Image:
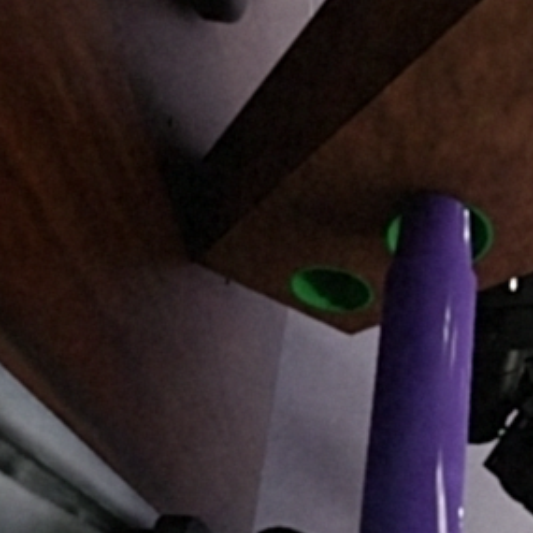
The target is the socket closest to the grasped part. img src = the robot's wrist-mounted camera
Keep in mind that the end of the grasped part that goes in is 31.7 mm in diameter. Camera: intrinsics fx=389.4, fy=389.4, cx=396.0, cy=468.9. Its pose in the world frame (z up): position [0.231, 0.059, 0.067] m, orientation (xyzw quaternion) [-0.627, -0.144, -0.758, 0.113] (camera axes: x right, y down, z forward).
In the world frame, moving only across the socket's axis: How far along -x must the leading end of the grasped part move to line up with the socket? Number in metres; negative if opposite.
-0.0108

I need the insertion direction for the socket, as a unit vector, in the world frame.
[-0.29, 0.96, 0.00]

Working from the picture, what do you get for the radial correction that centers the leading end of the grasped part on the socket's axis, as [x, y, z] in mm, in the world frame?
[10.8, 3.3, 4.2]

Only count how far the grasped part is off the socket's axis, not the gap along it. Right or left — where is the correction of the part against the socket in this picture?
Right

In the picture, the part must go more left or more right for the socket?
More right

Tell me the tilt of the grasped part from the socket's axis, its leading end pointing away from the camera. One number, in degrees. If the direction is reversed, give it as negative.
-0.1

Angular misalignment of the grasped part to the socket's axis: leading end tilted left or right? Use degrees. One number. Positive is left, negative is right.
-1.1

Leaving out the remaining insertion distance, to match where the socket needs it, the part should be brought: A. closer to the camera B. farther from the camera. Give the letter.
B

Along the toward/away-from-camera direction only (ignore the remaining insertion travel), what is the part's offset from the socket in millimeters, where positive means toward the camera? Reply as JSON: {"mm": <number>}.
{"mm": 12.0}

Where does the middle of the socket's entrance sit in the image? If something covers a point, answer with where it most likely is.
(437, 240)

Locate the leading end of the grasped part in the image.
(435, 219)

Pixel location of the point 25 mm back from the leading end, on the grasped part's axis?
(429, 288)

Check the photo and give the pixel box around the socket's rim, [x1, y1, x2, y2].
[388, 202, 488, 269]

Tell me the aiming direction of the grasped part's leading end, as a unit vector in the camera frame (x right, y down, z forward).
[0.08, -0.99, 0.07]

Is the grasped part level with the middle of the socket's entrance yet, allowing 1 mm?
yes

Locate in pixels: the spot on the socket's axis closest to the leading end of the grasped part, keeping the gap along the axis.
(437, 242)
